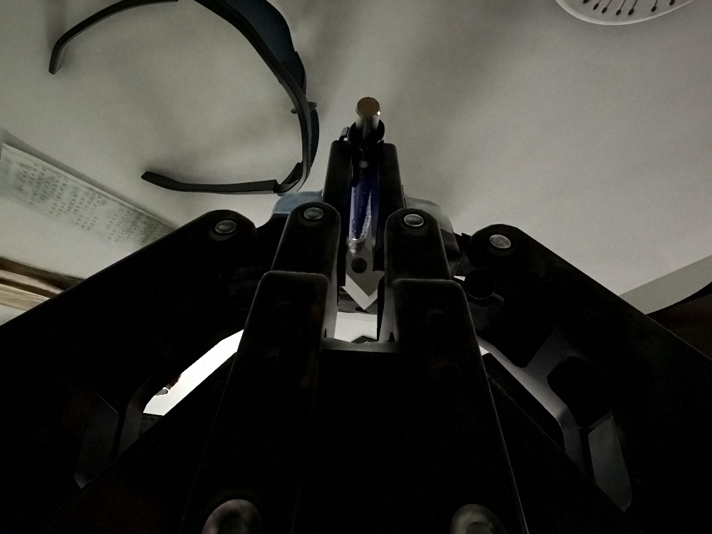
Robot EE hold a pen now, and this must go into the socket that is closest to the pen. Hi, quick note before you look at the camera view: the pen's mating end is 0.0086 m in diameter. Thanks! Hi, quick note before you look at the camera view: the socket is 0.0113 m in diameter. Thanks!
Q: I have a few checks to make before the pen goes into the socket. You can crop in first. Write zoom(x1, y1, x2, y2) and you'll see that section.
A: zoom(300, 190, 400, 290)
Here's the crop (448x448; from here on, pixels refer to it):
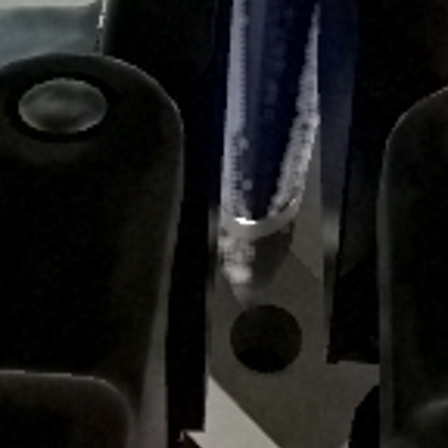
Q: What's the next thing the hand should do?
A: Swing the pen's tail end 5° to the far side, pivoting on its leading end. Shift the pen 4 mm right. Then slide it straight in.
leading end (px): [246, 301]
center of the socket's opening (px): [266, 338]
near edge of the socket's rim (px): [261, 372]
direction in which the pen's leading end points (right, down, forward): [-0.03, 0.24, 0.97]
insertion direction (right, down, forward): [-0.05, 0.32, 0.95]
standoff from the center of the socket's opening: 16 mm
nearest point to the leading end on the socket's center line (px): [272, 304]
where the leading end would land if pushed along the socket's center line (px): [242, 336]
